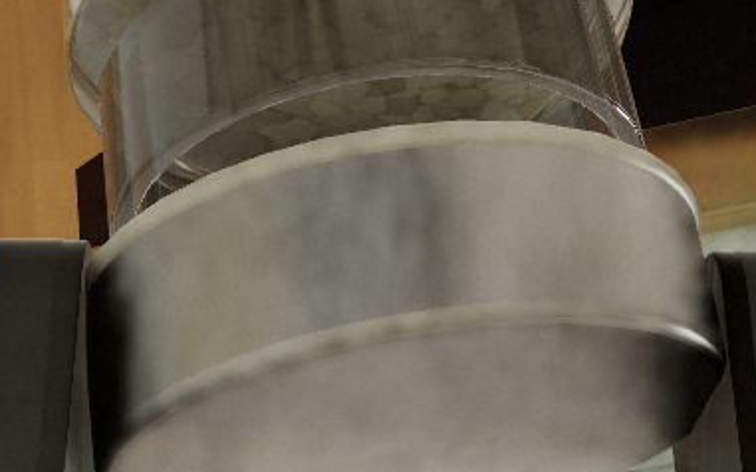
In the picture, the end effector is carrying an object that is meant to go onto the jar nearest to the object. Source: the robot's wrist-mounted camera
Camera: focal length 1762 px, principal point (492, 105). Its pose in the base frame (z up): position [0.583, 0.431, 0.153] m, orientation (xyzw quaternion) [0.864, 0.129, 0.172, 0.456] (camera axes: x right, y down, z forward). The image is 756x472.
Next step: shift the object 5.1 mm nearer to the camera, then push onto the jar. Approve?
No. Swing the object's rear end 3 deg nearer to the camera, pivoting on its leading end. Then make that move, and slide it straight on.
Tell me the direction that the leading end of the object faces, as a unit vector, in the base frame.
[-0.02, 0.06, -1.00]
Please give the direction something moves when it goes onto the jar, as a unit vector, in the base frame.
[0.00, 0.00, -1.00]
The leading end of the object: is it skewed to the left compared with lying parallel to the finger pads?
yes
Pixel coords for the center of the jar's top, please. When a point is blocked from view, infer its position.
(384, 216)
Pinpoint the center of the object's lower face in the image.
(392, 269)
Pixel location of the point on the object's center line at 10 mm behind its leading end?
(413, 397)
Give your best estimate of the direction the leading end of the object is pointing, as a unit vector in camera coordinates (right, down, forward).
[-0.17, -0.86, 0.47]
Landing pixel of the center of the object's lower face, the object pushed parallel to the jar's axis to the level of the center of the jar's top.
(389, 249)
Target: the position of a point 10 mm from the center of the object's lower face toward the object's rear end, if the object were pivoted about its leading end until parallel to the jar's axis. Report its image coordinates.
(413, 393)
